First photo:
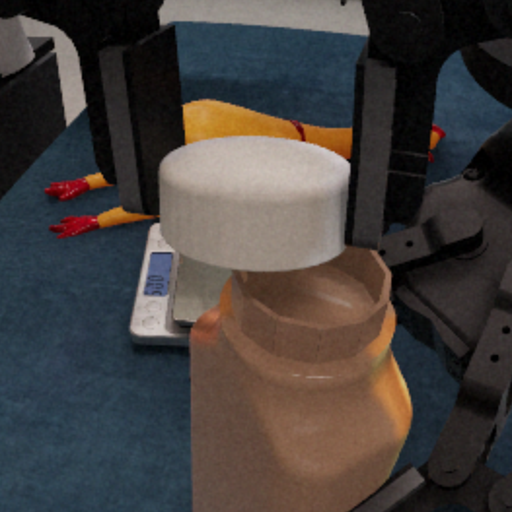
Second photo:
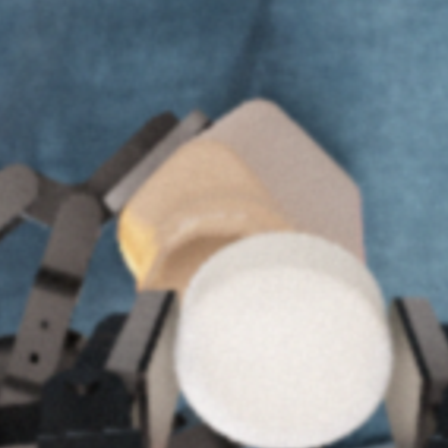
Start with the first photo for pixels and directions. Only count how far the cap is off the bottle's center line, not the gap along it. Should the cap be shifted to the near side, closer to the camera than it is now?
Yes

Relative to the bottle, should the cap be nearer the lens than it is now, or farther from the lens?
Nearer

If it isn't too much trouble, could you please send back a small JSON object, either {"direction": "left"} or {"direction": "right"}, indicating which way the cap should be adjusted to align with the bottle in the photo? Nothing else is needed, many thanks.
{"direction": "right"}

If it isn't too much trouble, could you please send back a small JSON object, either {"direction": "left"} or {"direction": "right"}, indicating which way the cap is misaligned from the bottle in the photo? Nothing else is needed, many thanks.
{"direction": "left"}

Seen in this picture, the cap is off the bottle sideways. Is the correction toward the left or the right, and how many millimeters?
Toward the right, 13.4 mm

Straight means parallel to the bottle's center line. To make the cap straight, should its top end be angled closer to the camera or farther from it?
It should be angled closer to the camera.

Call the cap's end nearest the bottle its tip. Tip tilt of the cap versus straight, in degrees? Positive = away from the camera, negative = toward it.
-13°

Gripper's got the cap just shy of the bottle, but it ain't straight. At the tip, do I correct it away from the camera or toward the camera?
Away
